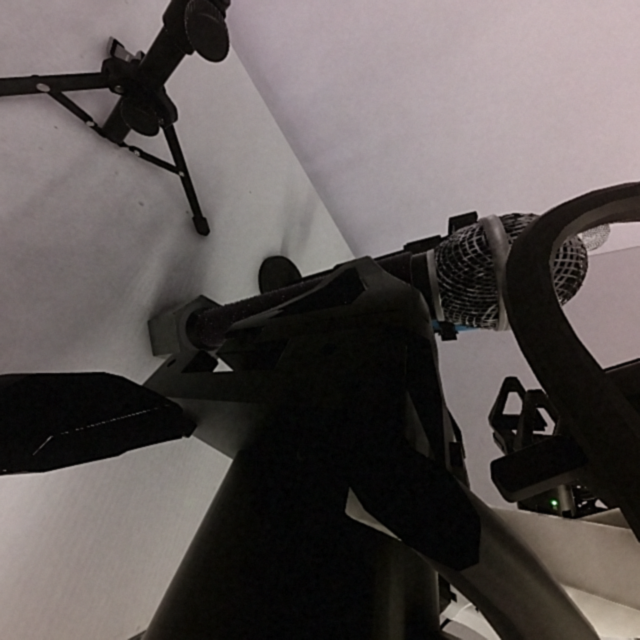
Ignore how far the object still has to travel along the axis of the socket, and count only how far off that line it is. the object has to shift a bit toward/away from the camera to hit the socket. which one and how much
toward, 3 mm

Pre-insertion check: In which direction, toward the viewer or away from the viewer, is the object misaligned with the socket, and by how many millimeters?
Away from the viewer, 3 mm

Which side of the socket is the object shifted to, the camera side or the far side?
The far side, 3 mm.
